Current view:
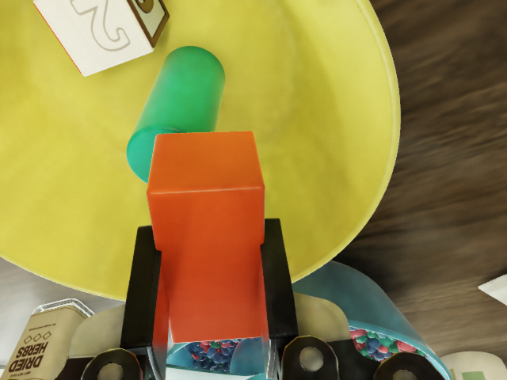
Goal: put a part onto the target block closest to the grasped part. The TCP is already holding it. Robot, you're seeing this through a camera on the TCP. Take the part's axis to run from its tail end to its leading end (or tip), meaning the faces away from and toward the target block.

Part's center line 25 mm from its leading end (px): [211, 264]
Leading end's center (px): [210, 210]

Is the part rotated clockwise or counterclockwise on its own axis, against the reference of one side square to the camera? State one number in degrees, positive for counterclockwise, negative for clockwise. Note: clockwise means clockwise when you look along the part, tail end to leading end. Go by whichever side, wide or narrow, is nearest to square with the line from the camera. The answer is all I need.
2
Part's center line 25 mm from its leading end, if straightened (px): [199, 270]
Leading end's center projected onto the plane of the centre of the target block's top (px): [215, 184]

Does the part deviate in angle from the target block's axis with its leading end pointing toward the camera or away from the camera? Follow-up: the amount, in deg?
Away, 8°

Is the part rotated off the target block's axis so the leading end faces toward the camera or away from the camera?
Away

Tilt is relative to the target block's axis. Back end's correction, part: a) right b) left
b

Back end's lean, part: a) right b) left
a

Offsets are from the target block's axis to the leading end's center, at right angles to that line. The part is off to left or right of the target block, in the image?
Right
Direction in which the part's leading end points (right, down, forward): [-0.09, -0.58, 0.81]

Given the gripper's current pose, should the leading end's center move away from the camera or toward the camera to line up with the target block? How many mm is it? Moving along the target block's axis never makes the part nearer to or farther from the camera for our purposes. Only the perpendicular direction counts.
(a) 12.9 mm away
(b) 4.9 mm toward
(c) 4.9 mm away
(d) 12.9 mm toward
b

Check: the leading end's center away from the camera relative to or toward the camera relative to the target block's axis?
Away
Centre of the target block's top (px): [166, 161]
